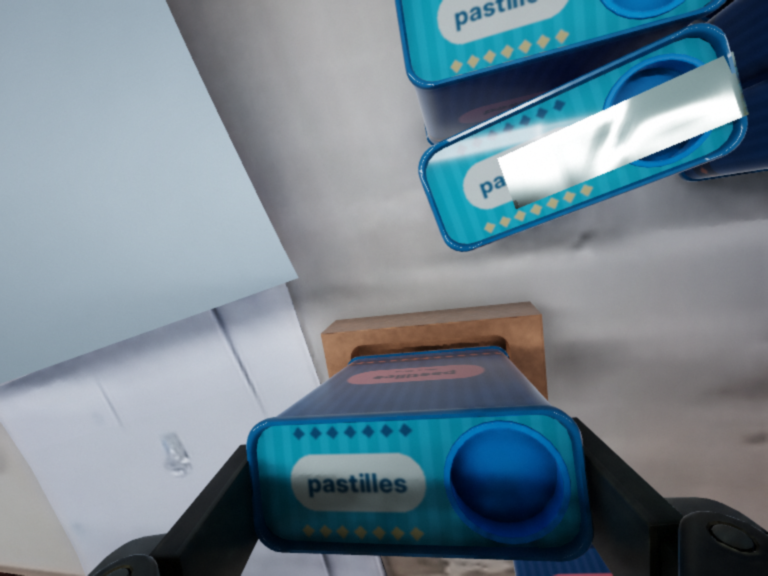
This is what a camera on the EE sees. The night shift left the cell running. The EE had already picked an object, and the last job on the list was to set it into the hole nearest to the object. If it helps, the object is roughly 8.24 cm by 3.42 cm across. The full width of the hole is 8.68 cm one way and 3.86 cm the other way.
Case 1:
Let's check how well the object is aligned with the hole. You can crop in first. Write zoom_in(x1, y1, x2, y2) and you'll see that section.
zoom_in(250, 156, 670, 576)
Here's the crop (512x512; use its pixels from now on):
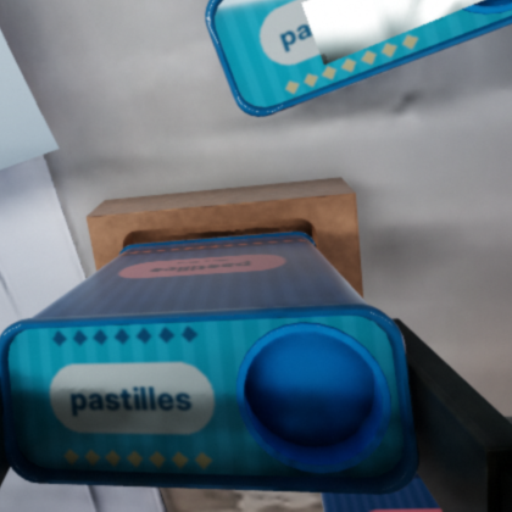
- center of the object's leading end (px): [215, 278]
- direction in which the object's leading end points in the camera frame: [0.19, 0.02, 0.98]
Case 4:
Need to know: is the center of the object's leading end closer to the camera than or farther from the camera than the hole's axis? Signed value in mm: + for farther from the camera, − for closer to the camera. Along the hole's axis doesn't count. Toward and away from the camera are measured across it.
-0.9
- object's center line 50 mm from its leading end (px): [205, 322]
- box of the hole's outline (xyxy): [120, 216, 323, 307]
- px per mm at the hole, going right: 2.2
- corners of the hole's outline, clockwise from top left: [120, 232], [315, 216], [323, 300], [133, 307]
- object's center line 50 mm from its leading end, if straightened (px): [204, 356]
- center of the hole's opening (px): [218, 265]
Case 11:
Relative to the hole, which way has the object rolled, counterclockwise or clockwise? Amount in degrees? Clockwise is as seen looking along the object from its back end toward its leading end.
0°
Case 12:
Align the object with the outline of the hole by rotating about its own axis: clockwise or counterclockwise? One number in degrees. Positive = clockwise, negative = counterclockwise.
0
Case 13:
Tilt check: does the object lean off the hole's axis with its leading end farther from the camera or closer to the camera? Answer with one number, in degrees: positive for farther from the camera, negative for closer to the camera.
12
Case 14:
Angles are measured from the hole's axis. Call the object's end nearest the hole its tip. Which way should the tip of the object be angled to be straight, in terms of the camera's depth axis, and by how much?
Toward the camera, 12°
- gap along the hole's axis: 14.2 mm
